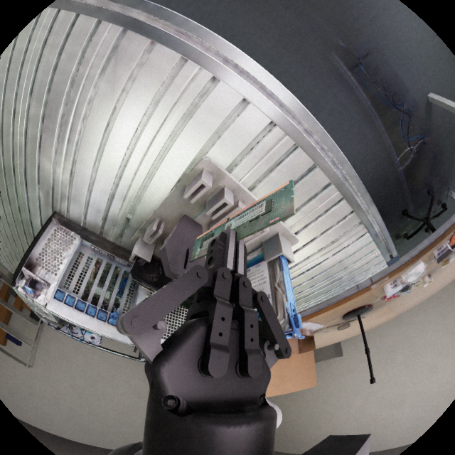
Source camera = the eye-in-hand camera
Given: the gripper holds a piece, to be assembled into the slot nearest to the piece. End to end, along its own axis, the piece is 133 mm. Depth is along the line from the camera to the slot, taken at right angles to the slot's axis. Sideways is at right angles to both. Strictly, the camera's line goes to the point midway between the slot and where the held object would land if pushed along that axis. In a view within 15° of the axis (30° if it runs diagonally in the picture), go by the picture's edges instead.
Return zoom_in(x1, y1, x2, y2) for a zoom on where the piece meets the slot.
zoom_in(140, 140, 280, 280)
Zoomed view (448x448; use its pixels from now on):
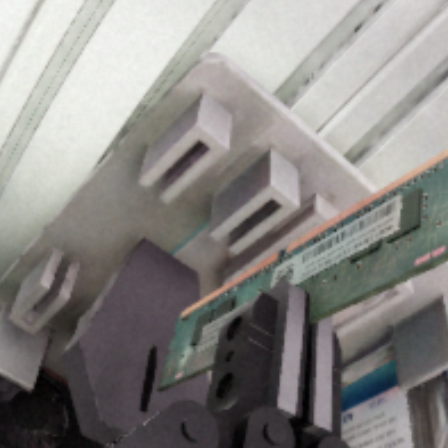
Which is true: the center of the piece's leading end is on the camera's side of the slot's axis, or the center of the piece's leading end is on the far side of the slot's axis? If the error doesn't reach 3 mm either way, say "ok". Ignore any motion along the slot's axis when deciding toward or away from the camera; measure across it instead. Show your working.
Leading end at [169, 352], slot at [149, 377]
Gap along the axis ≈ 25.9 mm
Pushed straight in, it lands at [128, 381]
Its miss has a component of 19.4 px towards the camera
Scale that way ≈ 1.88 px/mm
Offset = 19.4 / 1.88 = 10.3 mm
Answer: Camera's side
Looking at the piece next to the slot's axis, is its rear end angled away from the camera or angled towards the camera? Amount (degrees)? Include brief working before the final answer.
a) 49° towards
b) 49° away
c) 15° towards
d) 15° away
If it were straight, the piece would be seen about 47° from end-on
It's seen about 32° from end-on
Its rear end leans 47 - 32 = 15° towards the camera, so its leading end points away from the camera
Answer: c
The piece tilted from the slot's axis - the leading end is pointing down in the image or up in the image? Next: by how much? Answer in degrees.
Up, 4°
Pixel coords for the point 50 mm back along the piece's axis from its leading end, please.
[252, 307]
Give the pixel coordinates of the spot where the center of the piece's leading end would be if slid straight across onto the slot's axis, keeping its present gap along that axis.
[190, 348]
